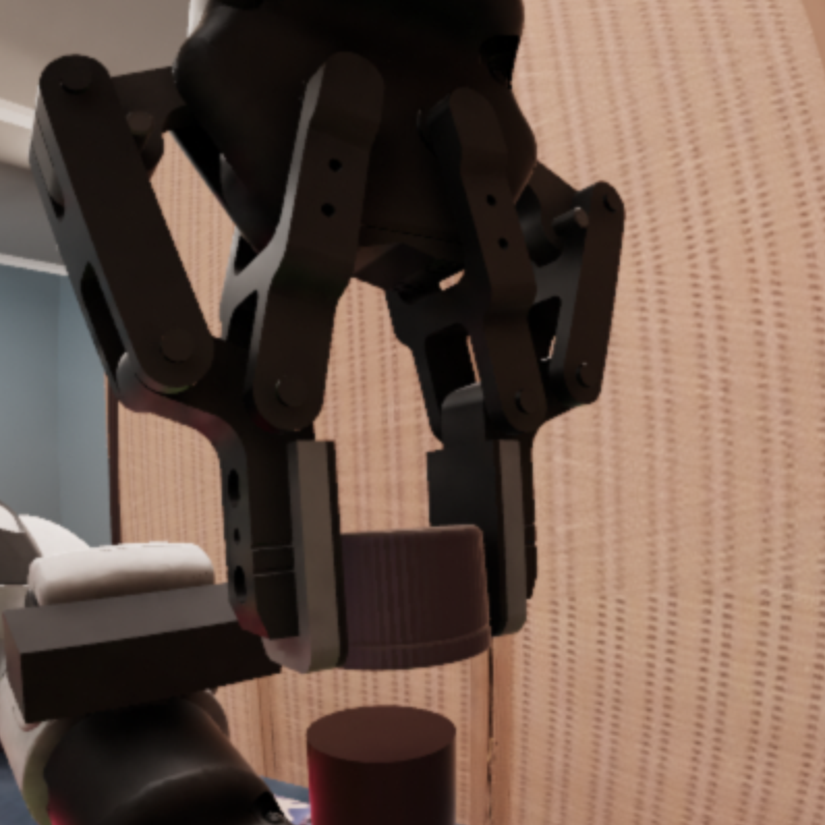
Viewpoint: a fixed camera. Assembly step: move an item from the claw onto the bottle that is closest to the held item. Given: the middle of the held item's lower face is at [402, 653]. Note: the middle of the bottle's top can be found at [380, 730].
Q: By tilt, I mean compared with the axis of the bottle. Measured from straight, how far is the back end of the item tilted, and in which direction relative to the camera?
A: 5°, away from the camera

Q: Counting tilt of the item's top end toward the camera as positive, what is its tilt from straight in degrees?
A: -5°

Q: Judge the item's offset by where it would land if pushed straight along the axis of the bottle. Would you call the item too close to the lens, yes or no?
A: No

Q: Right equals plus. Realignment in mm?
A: -4.2 mm

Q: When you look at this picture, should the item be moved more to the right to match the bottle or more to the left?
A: left

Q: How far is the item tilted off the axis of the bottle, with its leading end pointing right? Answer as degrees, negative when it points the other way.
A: +3

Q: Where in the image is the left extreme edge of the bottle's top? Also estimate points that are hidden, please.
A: [305, 730]

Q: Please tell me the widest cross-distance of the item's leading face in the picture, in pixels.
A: 179 px

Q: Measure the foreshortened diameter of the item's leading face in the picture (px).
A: 35 px

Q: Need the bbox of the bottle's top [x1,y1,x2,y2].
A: [306, 704, 456, 762]

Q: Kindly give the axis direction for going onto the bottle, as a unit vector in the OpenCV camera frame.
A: [0.03, 1.00, 0.03]

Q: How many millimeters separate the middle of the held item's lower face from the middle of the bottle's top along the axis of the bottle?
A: 14.2 mm

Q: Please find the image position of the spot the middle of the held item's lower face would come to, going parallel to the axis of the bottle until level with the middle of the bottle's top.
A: [403, 723]
